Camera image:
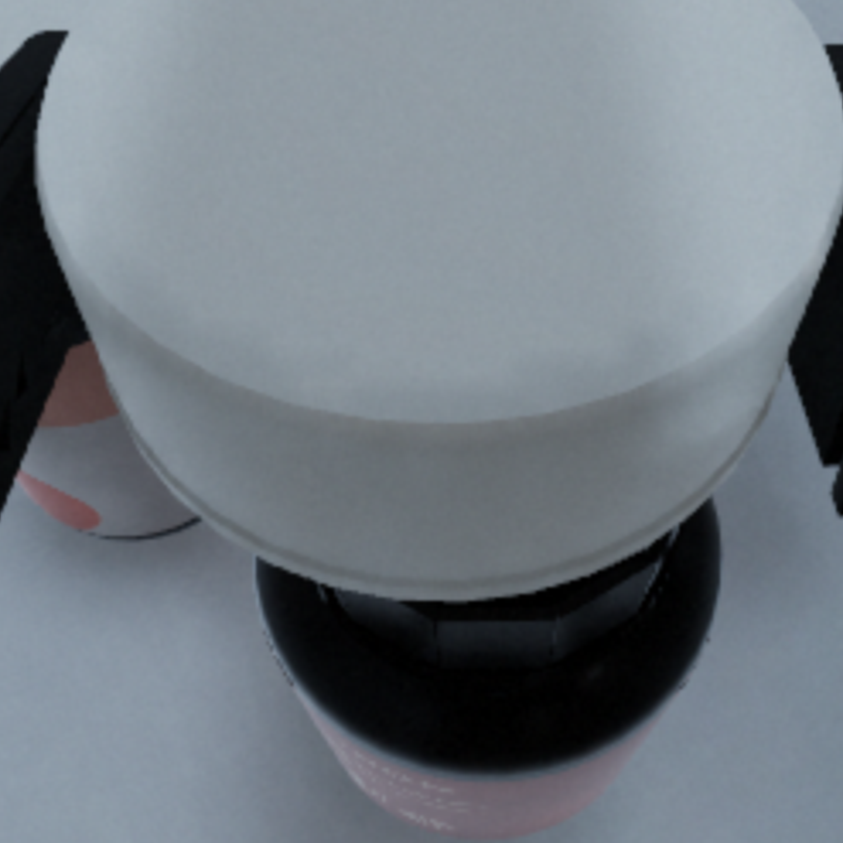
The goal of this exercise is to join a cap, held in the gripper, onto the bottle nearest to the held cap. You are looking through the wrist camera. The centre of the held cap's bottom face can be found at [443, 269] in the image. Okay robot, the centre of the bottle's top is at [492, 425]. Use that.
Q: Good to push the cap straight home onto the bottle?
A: No. Move the cap 4.1 mm right and 6.3 mm away from the camera. Then push it straight on.

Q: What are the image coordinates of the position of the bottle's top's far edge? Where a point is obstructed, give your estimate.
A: [491, 259]

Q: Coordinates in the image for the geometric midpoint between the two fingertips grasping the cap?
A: [445, 137]

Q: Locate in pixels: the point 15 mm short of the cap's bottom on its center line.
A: [442, 111]

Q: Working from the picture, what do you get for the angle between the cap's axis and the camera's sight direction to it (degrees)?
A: 38°

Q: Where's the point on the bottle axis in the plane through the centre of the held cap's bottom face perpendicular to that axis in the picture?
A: [500, 201]

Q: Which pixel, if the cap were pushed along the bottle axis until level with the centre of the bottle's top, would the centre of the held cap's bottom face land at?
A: [450, 481]

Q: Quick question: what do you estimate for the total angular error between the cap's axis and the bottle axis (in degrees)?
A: 1°
